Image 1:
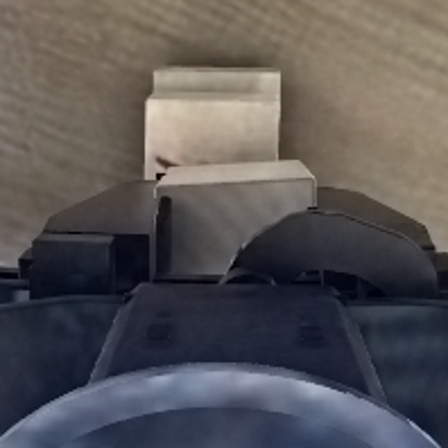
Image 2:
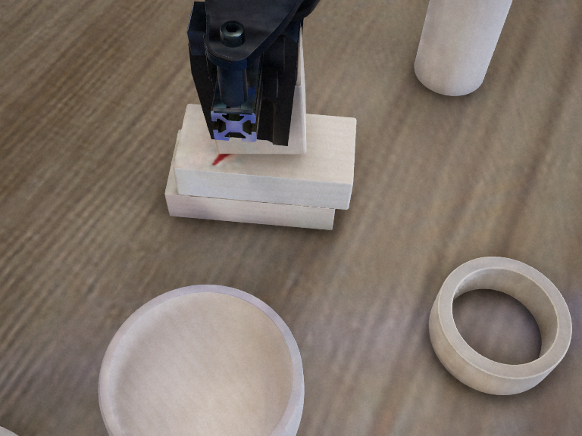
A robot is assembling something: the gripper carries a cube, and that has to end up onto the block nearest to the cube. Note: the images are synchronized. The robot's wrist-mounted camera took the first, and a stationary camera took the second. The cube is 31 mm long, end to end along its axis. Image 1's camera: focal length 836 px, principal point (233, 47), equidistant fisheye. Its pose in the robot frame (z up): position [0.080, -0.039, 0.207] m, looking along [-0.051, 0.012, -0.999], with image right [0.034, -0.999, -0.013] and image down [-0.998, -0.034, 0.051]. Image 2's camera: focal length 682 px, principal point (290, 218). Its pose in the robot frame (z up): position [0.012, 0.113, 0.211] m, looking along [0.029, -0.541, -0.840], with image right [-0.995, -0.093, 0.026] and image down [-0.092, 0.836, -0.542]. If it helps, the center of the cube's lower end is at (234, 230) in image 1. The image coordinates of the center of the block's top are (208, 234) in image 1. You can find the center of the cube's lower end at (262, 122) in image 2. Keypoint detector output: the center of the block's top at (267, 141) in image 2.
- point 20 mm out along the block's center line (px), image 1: (204, 261)
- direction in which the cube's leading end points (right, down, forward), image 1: [0.01, 0.04, 1.00]
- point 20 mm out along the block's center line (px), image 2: (266, 101)
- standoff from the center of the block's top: 3.5 mm
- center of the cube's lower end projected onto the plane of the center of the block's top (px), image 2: (262, 128)
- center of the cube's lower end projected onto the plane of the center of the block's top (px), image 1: (234, 226)
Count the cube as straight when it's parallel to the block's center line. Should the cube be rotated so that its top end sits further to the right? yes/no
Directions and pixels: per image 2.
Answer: yes
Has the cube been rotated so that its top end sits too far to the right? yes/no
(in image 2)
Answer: no
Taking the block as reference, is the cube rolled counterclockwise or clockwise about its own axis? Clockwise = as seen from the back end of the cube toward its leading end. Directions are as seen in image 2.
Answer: counterclockwise
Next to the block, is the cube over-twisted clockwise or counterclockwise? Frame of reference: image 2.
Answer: counterclockwise
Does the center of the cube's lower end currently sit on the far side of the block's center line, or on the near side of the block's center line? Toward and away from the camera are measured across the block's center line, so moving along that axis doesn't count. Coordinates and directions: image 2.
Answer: far side
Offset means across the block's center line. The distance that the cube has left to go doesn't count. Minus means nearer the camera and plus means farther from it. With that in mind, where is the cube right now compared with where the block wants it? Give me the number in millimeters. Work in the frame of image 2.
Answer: +5.7 mm
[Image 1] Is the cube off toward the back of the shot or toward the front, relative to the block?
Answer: Toward the front
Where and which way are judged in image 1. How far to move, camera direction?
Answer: 2.4 mm away from the camera.
